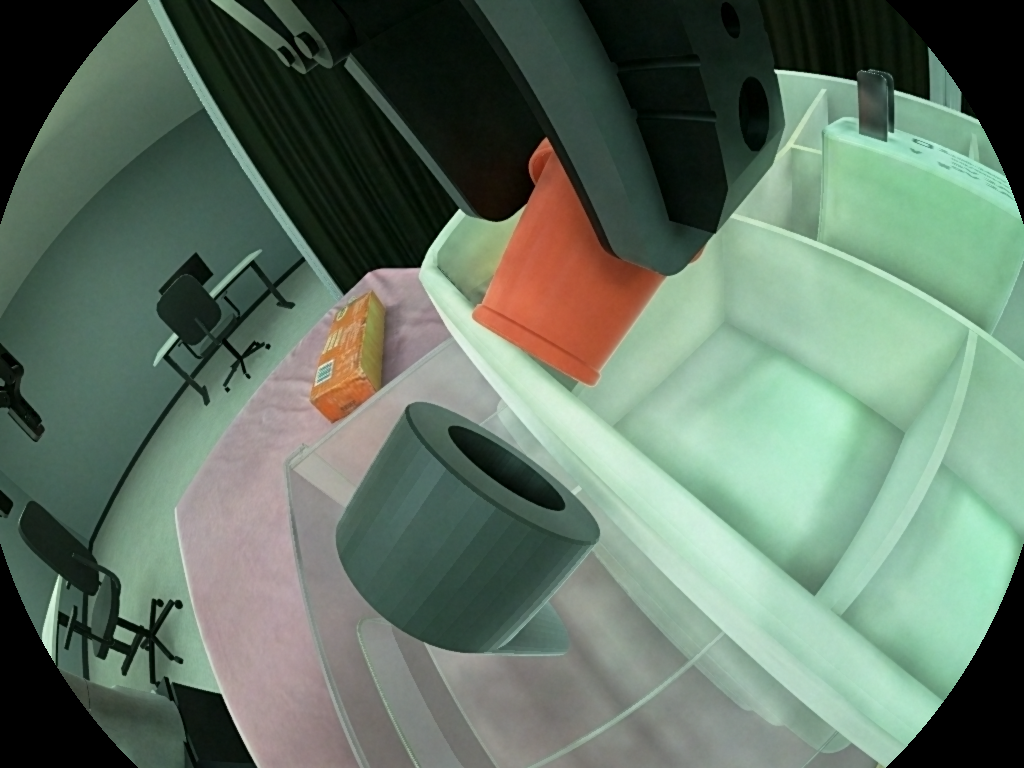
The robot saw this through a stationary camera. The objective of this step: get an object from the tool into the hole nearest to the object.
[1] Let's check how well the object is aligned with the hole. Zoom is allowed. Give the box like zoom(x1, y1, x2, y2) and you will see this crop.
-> zoom(130, 90, 750, 710)
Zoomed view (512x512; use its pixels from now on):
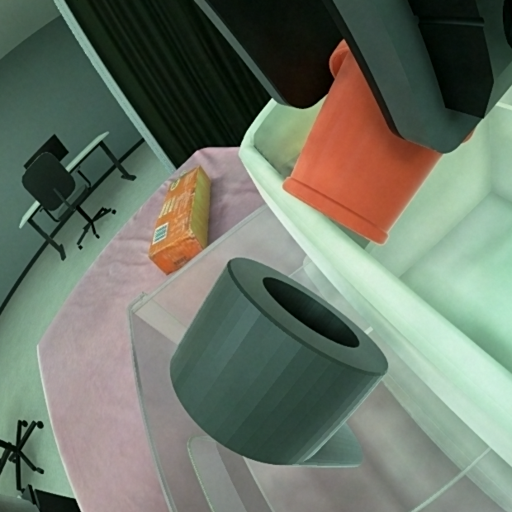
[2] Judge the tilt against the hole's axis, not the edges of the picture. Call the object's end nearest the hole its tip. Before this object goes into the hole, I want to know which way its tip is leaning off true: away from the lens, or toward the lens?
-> Away from the lens
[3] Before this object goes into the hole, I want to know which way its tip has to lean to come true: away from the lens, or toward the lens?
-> Toward the lens
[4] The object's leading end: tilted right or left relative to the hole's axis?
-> right
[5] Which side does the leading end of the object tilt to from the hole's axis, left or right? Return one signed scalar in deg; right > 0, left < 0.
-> +4
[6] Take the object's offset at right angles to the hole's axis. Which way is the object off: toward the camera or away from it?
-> Toward the camera, 15.2 mm.
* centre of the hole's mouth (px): [312, 310]
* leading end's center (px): [332, 217]
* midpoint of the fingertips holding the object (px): [365, 60]
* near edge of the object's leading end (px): [327, 216]
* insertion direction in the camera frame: [-0.56, 0.83, 0.03]
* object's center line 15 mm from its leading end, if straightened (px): [377, 151]
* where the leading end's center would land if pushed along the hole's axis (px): [272, 304]
